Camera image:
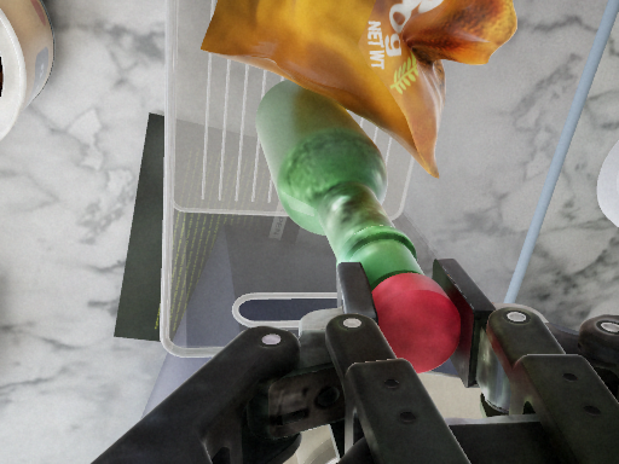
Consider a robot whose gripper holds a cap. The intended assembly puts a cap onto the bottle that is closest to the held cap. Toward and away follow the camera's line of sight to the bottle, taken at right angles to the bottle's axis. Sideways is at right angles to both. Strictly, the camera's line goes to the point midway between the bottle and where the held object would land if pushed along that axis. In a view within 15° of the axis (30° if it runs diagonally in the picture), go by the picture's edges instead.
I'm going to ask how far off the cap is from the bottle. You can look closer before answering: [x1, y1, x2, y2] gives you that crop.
[340, 250, 470, 380]
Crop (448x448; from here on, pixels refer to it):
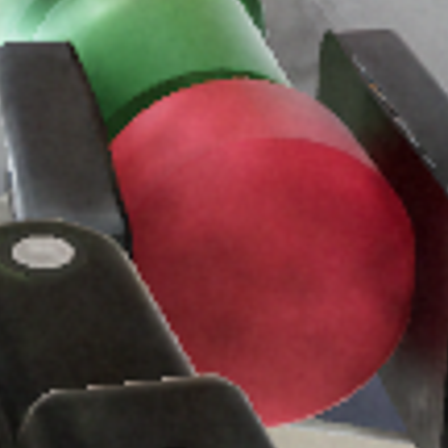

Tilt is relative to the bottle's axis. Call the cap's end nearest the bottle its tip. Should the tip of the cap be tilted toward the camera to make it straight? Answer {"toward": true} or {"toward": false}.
{"toward": true}

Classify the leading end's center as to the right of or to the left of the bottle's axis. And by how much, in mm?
0 mm

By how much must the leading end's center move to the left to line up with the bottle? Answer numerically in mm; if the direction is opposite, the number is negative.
0

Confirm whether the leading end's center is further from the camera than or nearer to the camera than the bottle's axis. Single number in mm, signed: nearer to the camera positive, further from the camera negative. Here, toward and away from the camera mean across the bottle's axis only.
0
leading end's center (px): (226,216)
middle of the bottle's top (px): (197,175)
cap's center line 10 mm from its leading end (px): (256,270)
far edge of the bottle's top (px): (243,258)
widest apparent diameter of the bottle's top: 251 px
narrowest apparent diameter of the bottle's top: 193 px
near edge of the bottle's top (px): (149,86)
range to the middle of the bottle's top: 16.6 cm
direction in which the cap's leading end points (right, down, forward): [-0.07, -0.28, 0.96]
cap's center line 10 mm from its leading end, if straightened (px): (269,294)
